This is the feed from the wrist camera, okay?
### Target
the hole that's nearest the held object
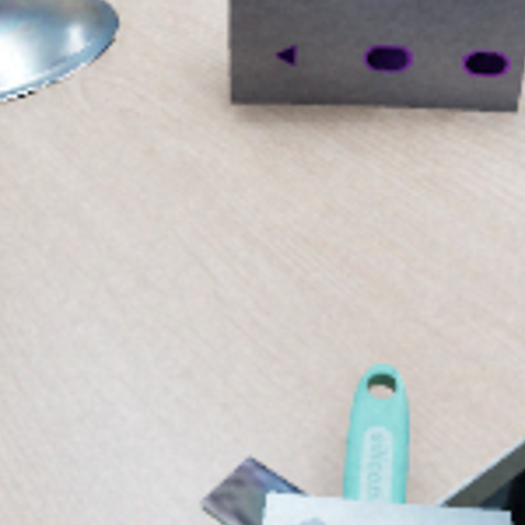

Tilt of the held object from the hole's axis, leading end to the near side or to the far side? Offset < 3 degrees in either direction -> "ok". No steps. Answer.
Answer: Near side

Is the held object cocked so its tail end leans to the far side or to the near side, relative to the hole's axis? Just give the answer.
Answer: Far side

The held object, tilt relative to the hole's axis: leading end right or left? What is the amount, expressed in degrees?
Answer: Right, 7.1 degrees

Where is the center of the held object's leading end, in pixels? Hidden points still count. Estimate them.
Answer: (383,366)

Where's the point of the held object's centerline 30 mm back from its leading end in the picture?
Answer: (376,470)

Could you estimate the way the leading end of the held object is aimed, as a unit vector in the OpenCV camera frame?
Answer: [0.01, -0.79, 0.61]

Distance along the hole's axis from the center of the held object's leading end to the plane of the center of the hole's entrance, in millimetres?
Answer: Hard to tell from this far: probably 142 to 180 mm. A closer look would help.

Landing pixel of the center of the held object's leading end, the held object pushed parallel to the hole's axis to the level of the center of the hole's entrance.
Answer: (363,62)
